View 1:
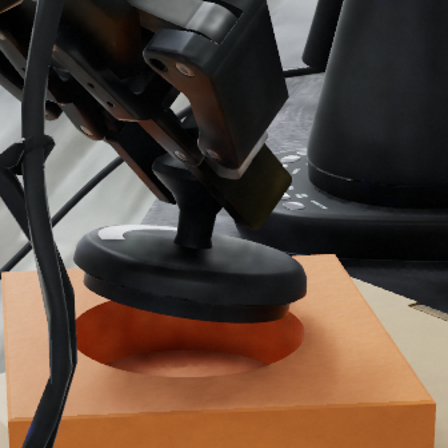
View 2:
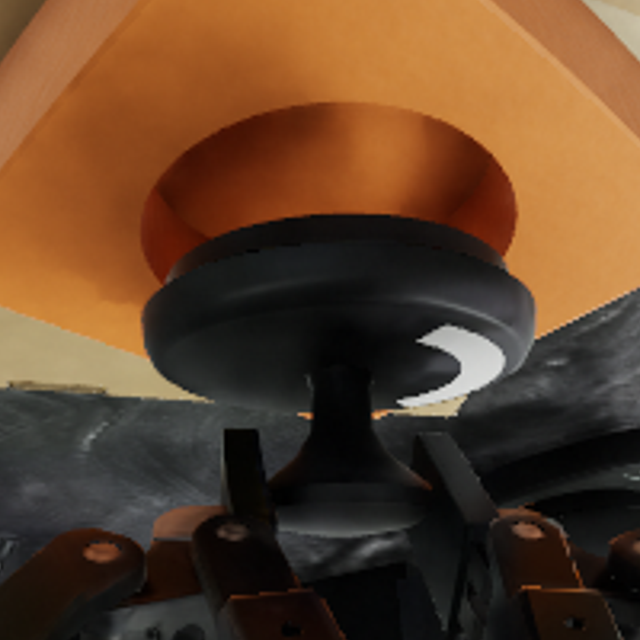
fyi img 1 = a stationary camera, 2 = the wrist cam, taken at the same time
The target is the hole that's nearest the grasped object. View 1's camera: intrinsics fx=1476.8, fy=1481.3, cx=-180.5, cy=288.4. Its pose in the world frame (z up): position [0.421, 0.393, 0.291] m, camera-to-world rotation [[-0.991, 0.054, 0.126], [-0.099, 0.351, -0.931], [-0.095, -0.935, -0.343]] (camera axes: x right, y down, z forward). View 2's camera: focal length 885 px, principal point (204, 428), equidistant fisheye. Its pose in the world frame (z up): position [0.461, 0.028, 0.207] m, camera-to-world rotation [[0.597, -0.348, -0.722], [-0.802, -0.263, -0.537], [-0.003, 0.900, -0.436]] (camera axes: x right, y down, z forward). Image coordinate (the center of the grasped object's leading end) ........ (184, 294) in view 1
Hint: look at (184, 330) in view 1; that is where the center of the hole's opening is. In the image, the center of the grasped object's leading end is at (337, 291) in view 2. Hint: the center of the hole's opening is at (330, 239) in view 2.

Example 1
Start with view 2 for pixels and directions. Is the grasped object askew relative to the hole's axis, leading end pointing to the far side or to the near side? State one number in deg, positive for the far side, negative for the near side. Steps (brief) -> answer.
Leading end at (337, 291)
30 mm back along its center line: (342, 441)
If it were straight, that would be at (349, 429)
The difference has a component of 14.9 px to the far side
At about 2.32 px/mm, that's 14.9 / 2.32 = 6.4 mm
Its tail end leans asin(6.4 / 30) = 12° that way, so its leading end points to the near side
Answer: -12
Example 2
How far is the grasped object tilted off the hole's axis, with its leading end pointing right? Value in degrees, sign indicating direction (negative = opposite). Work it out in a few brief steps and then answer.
Leading end at (337, 291)
30 mm back along its center line: (342, 441)
If it were straight, that would be at (349, 429)
The difference has a component of 7.6 px left
At about 5.46 px/mm, that's 7.6 / 5.46 = 1.4 mm
Its tail end leans asin(1.4 / 30) = 3° that way, so its leading end points right
Answer: 3
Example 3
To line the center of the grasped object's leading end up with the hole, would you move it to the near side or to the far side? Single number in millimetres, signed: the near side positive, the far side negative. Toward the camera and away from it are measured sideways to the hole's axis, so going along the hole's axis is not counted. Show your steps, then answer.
View 2: leading end at (337, 291), hole at (330, 239)
View 1: leading end at (184, 294), hole at (184, 330)
Let g be the gap along the axis, d the offset away from view 2's camera, and s the offset to the right in view 2
s ≈ 0.5 mm
In view 2 it looks 10.2 mm out along the axis: 0.79 g + 0.61 d = 10.2
In view 1 it looks 0.0 mm across the axis (right is positive): 0.59 d - 0.81 s = 0.0
Solving: g = 12.4 mm, d = 0.7 mm
Answer: 0.7
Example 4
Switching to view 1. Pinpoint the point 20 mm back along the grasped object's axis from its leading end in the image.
(193, 236)
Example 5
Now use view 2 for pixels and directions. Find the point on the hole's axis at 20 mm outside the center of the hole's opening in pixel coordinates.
(337, 322)
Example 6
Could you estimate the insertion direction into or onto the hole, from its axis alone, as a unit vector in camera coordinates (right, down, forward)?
[0.00, -0.90, 0.44]
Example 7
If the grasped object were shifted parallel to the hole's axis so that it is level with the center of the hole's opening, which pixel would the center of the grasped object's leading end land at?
(333, 241)
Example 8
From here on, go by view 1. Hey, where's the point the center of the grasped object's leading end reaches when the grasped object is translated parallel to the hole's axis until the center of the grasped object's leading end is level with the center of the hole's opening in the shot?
(184, 329)
